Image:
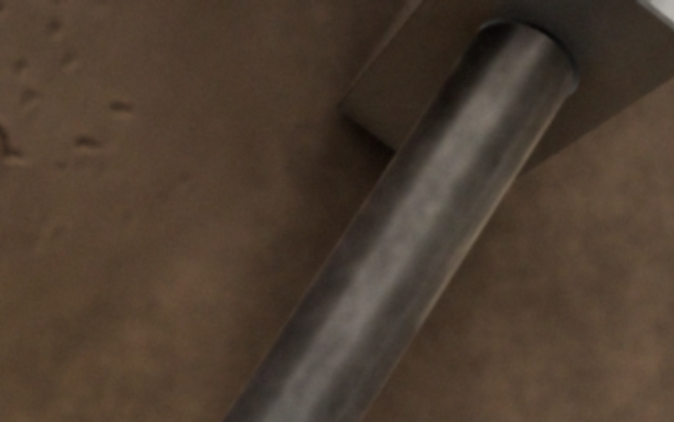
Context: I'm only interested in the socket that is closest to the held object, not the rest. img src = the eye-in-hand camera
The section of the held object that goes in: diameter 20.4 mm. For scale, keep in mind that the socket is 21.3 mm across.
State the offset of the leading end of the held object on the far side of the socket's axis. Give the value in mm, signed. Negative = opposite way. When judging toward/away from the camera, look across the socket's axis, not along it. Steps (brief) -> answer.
Leading end at (521, 63), socket at (524, 62)
Gap along the axis ≈ 3.2 mm
Pushed straight in, it lands at (530, 50)
Its miss has a component of 13.1 px closer to the camera
Scale that way ≈ 3.58 px/mm
Offset = 13.1 / 3.58 = 3.7 mm
Answer: -3.7
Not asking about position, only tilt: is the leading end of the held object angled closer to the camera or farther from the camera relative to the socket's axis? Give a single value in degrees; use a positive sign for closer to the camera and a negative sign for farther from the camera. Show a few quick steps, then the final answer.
Leading end at (521, 63)
50 mm back along its center line: (379, 283)
If it were straight, that would be at (380, 286)
The difference has a component of 2.4 px closer to the camera
At about 2.21 px/mm, that's 2.4 / 2.21 = 1.1 mm
Its tail end leans asin(1.1 / 50) = 1° that way, so its leading end points farther from the camera
Answer: -1
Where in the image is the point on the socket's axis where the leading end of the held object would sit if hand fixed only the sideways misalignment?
(516, 75)
